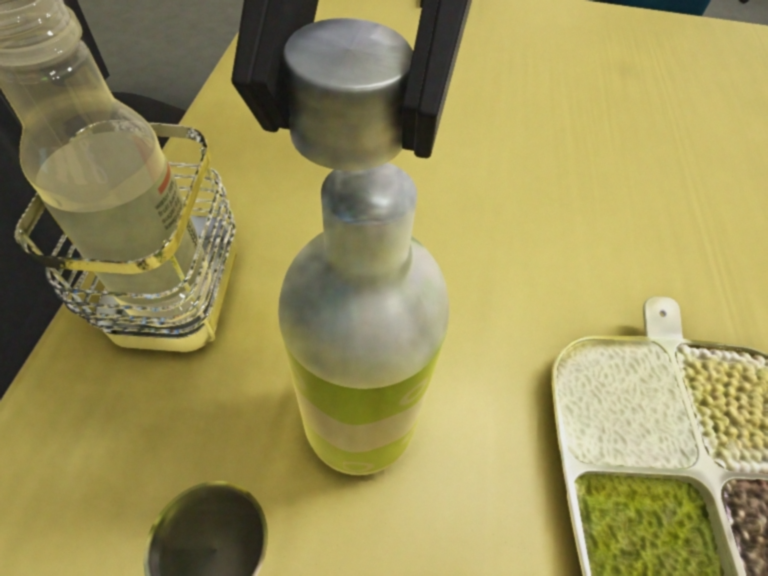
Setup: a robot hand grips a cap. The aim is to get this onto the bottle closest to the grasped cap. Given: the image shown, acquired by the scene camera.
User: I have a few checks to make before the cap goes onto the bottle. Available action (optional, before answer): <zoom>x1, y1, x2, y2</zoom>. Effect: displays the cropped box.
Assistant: <zoom>200, 10, 500, 310</zoom>
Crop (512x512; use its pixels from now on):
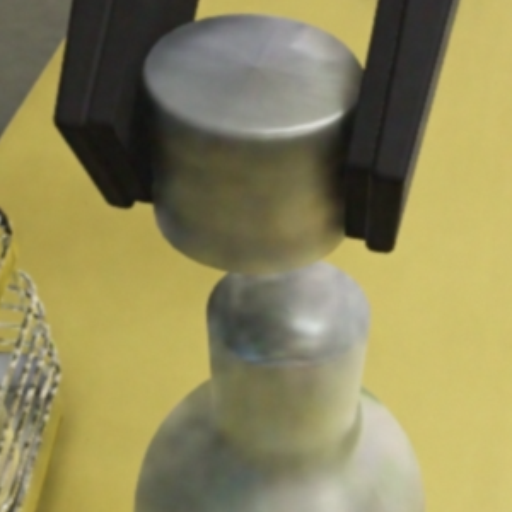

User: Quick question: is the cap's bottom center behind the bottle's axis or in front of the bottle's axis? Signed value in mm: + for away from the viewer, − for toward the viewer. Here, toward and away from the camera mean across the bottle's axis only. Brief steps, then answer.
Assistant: Bottom at [253, 214], bottle at [288, 311]
Gap along the axis ≈ 18.0 mm
Pushed straight on, it lands at [254, 303]
Its miss has a component of 6.8 px away from the viewer
Scale that way ≈ 4.36 px/mm
Offset = 6.8 / 4.36 = 1.6 mm
So: 1.6

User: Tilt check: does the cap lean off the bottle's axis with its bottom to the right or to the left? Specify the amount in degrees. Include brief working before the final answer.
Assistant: Bottom at [253, 214]
20 mm back along its center line: [254, 84]
If it were straight, that would be at [253, 87]
The difference has a component of 1.7 px to the right
At about 7.84 px/mm, that's 1.7 / 7.84 = 0.2 mm
Its back end leans asin(0.2 / 20) = 1° that way, so its bottom points to the left
So: 1° left

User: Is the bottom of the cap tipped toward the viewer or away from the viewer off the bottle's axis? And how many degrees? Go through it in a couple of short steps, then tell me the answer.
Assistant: Bottom at [253, 214]
20 mm back along its center line: [254, 84]
If it were straight, that would be at [253, 87]
The difference has a component of 2.7 px away from the viewer
At about 4.48 px/mm, that's 2.7 / 4.48 = 0.6 mm
Its back end leans asin(0.6 / 20) = 2° that way, so its bottom points toward the viewer
So: 2° toward
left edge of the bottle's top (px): [205, 308]
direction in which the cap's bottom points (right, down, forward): [-0.06, 0.58, 0.81]
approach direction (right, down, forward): [-0.05, 0.56, 0.83]
